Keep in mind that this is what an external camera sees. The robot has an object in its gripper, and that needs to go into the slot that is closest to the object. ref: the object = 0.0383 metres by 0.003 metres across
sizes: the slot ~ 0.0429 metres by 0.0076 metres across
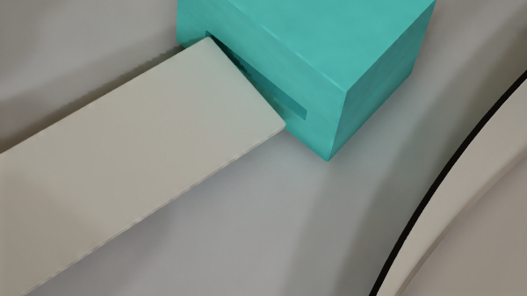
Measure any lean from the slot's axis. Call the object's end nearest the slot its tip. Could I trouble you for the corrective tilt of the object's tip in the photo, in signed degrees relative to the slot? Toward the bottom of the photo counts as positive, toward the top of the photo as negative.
-11°
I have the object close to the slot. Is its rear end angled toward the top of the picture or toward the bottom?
Top
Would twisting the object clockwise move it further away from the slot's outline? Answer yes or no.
Yes
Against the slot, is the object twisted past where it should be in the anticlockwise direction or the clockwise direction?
clockwise
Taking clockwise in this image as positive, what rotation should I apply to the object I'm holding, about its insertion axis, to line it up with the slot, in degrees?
-7°
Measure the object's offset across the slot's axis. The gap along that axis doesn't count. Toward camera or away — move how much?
6 mm away from the camera.
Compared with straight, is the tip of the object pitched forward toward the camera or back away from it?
The tip is pitched back away from the camera.
